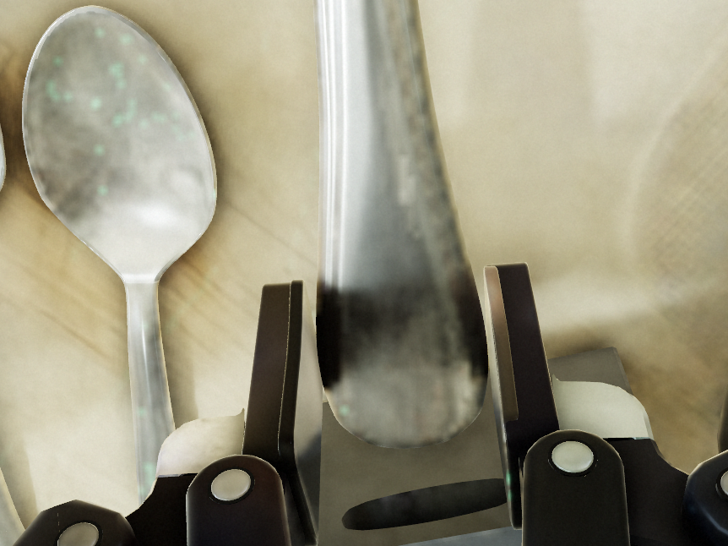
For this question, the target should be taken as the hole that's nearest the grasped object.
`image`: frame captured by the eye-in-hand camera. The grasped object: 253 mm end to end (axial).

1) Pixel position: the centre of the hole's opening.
x=429, y=504
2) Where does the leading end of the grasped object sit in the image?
x=411, y=445
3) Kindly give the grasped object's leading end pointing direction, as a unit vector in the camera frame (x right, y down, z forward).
[0.09, 0.89, 0.44]
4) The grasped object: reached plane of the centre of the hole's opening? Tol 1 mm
No
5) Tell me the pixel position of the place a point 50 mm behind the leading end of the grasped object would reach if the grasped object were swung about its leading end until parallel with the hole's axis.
x=337, y=170
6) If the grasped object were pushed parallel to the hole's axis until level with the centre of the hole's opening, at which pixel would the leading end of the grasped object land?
x=425, y=497
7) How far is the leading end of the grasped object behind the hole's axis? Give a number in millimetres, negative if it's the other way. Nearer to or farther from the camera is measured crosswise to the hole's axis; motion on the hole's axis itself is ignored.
2
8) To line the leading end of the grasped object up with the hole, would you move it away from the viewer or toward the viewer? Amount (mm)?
Toward, 2 mm
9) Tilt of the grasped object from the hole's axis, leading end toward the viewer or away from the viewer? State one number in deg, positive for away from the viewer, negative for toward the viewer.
5
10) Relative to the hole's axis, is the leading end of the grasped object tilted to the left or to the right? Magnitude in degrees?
Left, 8°
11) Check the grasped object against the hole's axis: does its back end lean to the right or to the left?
Right
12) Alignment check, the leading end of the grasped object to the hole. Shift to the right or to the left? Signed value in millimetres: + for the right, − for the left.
0
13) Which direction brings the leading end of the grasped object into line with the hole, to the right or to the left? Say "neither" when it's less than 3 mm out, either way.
neither
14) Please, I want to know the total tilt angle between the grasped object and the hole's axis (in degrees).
9°
